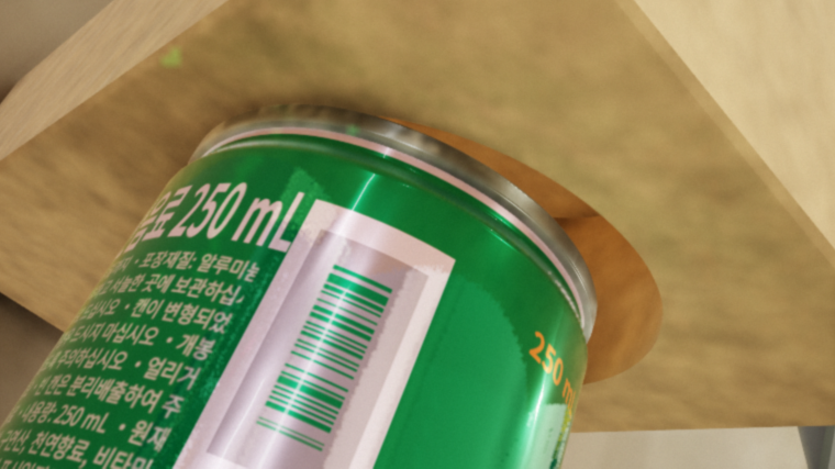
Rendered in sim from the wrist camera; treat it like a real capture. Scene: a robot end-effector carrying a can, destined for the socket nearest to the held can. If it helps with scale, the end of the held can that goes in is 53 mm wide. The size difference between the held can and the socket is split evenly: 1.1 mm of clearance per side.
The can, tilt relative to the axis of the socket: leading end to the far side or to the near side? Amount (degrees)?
1 deg to the far side
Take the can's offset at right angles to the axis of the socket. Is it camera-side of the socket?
Yes.
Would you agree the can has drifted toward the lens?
Yes
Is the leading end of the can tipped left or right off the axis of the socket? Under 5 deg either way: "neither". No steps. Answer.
neither
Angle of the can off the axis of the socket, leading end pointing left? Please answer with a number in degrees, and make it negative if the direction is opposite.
-1
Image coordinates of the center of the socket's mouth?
(430, 271)
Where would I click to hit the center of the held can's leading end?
(388, 253)
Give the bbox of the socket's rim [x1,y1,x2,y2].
[220, 113, 662, 386]
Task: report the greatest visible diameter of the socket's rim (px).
467
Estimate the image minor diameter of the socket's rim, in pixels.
225
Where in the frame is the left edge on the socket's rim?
(220, 181)
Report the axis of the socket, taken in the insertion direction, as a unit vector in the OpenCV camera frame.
[0.34, -0.79, 0.50]
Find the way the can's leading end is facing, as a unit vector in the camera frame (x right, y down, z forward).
[0.35, -0.78, 0.52]
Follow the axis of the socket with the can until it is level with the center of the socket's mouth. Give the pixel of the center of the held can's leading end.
(390, 249)
